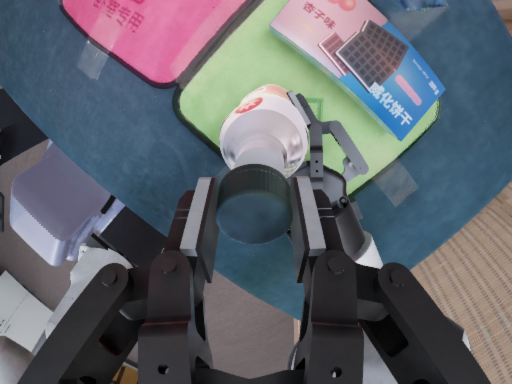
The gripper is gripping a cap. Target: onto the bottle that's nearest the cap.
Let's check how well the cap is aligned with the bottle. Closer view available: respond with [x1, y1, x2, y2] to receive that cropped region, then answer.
[190, 120, 320, 250]
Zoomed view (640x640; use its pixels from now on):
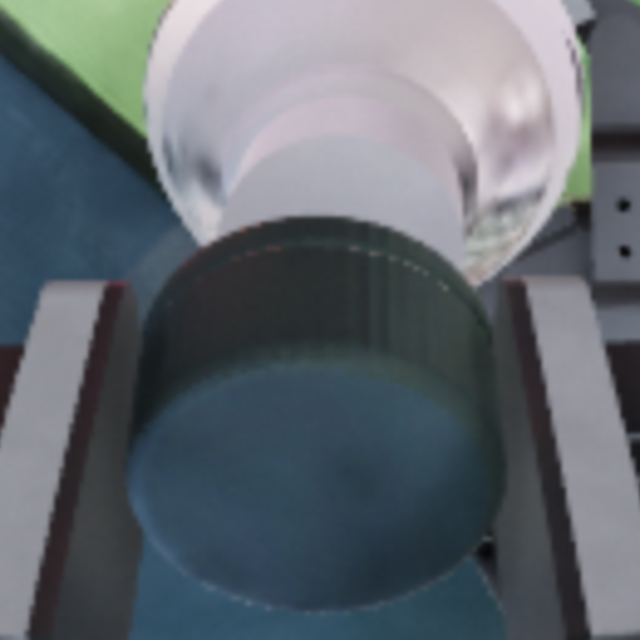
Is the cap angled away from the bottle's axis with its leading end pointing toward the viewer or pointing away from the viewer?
Toward
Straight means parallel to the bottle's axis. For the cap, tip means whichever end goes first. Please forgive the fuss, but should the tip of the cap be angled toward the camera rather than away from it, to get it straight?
No
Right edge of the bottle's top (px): (464, 274)
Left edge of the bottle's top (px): (215, 236)
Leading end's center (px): (318, 359)
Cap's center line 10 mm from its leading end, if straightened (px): (308, 417)
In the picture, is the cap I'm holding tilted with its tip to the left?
Yes
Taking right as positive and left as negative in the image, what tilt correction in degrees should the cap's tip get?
5°
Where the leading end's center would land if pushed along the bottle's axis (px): (335, 249)
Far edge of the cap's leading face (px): (297, 482)
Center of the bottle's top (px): (340, 254)
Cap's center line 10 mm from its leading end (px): (316, 436)
